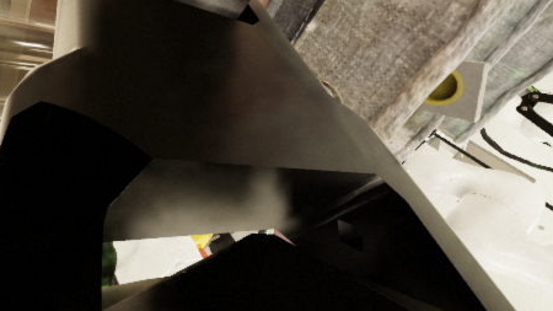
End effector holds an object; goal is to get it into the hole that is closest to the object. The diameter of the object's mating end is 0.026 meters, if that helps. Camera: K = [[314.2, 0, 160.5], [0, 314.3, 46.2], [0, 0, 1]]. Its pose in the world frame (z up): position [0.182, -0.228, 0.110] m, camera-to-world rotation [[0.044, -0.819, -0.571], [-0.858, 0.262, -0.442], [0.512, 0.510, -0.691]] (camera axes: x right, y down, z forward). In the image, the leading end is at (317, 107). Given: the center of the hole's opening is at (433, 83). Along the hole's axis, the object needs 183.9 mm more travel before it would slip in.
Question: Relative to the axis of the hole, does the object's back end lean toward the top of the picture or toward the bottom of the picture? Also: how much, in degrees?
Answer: Can't tell exactly from this view: somewhere between 20° up and 9° down. A closer look or another angle would help.
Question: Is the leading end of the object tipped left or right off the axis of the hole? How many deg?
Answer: Hard to tell from this view: probably between 15° left and 13° right. I'd look again from closer, or from another side.
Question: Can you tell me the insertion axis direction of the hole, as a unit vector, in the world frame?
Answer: [-0.27, -0.96, 0.00]
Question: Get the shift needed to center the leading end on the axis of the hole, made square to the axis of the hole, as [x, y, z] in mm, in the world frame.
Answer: [-6.7, 1.9, 2.2]
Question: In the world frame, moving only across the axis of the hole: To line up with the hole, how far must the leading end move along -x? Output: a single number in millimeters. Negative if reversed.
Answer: 6.7
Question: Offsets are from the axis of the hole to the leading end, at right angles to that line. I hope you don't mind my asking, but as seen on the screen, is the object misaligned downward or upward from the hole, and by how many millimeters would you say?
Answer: Upward, 7.2 mm
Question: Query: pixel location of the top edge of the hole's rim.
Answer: (434, 66)
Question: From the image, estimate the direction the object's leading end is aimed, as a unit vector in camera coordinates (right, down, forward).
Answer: [0.81, 0.16, 0.56]
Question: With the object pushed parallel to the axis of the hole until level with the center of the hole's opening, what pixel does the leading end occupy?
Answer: (436, 75)
